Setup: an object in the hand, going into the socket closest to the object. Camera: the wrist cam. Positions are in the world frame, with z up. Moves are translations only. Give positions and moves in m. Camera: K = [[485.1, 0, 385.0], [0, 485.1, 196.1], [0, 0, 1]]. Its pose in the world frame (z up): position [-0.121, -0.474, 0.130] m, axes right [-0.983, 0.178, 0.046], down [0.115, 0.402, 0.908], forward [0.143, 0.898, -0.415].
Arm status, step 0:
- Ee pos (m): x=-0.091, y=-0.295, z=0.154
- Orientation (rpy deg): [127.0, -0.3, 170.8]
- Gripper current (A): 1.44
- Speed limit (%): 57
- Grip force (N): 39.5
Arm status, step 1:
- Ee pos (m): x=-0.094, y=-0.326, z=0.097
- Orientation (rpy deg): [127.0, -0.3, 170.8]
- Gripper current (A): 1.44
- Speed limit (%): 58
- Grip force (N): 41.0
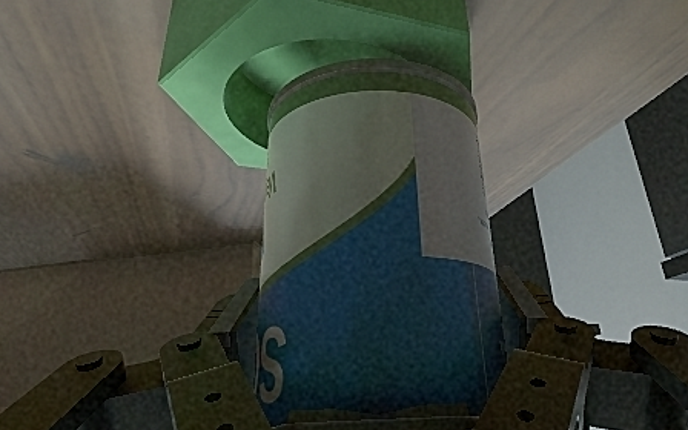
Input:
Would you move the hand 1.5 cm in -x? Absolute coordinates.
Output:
x=-0.109, y=-0.326, z=0.097
